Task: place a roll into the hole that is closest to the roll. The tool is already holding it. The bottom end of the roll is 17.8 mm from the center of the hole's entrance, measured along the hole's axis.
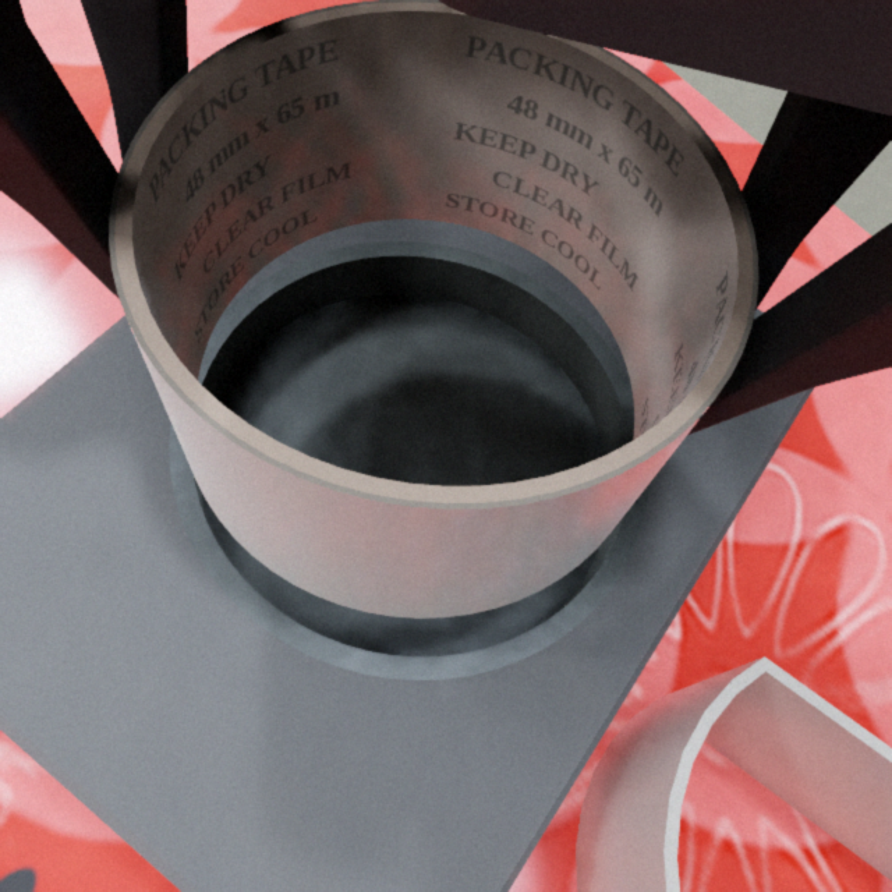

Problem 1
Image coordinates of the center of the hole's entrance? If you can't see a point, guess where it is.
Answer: (419, 434)
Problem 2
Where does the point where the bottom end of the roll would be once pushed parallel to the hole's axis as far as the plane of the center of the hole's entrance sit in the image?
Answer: (410, 431)
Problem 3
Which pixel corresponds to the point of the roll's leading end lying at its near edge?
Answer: (364, 611)
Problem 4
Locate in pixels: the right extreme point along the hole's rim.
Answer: (630, 486)
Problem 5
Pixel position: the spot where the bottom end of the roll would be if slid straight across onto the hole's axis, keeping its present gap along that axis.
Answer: (430, 390)
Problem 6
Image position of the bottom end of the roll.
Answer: (420, 388)
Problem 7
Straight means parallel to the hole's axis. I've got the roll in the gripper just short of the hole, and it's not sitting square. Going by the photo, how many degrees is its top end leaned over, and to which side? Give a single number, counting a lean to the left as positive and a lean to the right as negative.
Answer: 2.8°
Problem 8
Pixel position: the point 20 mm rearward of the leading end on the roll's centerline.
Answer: (429, 322)
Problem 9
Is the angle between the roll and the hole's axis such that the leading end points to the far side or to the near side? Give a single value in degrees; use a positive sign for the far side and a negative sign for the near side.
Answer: -0.8
